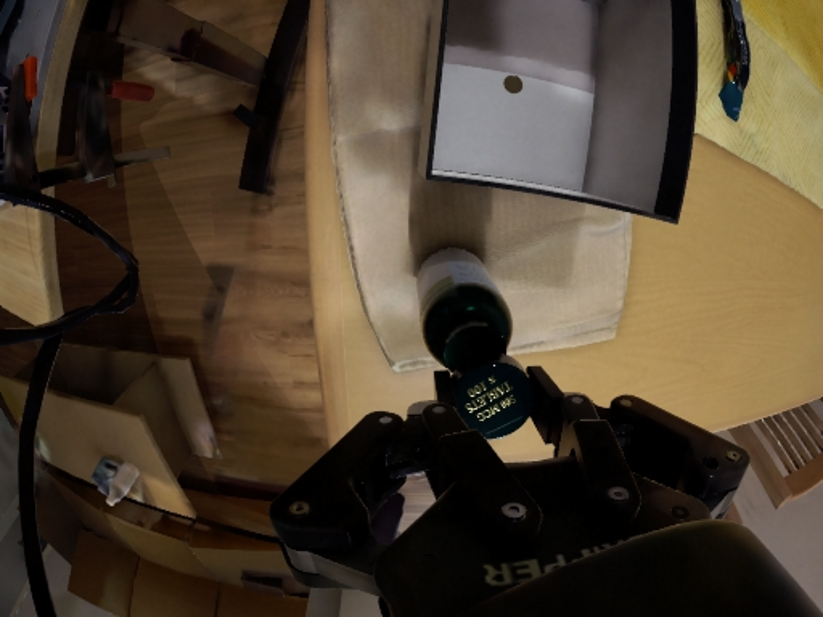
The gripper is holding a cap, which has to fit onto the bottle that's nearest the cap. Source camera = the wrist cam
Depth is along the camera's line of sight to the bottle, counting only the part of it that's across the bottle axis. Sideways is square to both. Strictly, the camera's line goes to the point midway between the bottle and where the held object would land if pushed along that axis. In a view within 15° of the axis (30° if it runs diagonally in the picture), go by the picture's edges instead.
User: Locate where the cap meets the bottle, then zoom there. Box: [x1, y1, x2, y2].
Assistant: [410, 270, 580, 440]
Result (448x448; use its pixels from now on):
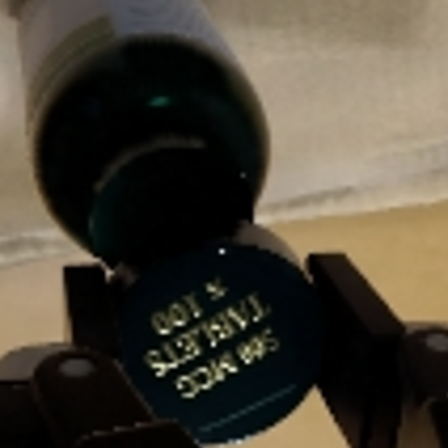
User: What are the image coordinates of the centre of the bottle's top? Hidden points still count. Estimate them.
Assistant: (173, 221)
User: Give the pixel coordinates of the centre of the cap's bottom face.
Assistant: (206, 317)
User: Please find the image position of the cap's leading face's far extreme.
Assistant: (233, 403)
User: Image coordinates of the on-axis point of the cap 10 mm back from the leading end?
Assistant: (215, 342)
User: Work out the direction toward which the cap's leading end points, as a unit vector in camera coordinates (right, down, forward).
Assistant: [0.05, -0.22, 0.97]
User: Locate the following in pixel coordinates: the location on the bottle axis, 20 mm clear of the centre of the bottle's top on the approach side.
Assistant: (193, 285)
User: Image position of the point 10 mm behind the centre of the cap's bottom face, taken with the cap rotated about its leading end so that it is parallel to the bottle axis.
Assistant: (217, 351)
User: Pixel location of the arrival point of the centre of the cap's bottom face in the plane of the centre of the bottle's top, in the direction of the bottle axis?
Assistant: (197, 288)
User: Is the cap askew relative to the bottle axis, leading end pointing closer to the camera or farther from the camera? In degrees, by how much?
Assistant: 11.9 degrees farther
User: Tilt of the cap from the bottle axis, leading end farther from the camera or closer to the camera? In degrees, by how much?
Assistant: 11.9 degrees farther
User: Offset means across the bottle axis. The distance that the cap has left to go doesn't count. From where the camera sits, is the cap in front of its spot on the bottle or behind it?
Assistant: behind
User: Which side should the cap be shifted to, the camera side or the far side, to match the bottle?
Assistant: The camera side, 16.4 mm.
